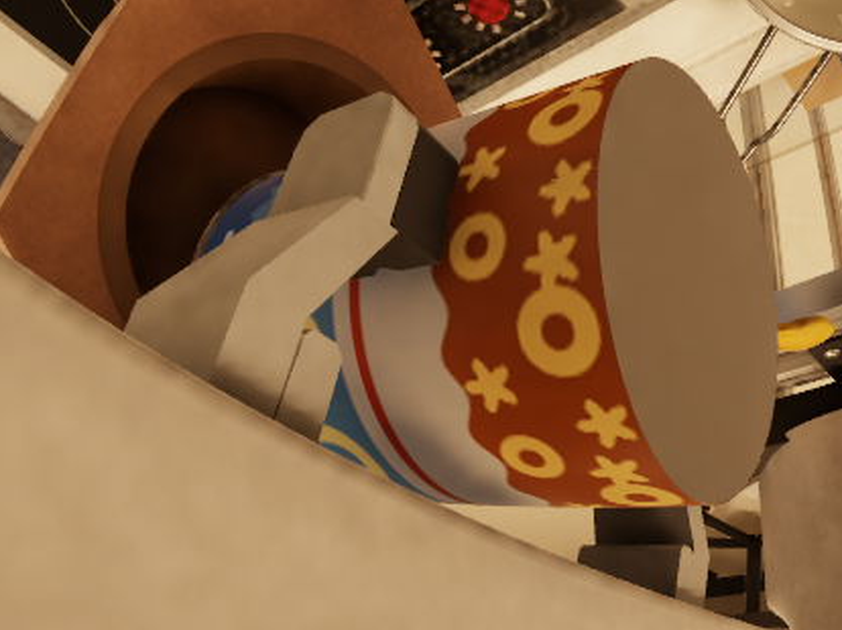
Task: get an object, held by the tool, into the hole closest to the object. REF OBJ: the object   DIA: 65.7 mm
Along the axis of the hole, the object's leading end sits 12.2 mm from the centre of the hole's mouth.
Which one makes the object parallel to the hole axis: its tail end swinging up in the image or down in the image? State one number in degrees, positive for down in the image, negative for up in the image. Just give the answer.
10
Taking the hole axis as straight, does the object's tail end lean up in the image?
Yes
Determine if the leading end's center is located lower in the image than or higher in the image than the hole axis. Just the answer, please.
Lower
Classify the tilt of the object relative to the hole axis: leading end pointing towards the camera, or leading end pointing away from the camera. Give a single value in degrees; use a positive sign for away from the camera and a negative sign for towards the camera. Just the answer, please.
-15
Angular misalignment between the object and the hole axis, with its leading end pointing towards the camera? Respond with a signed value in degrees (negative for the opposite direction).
15
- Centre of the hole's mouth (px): [289, 223]
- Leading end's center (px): [322, 331]
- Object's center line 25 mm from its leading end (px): [416, 321]
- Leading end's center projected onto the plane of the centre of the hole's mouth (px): [296, 326]
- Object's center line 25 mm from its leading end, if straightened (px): [387, 344]
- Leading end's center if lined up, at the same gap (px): [315, 222]
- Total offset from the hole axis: 22 mm
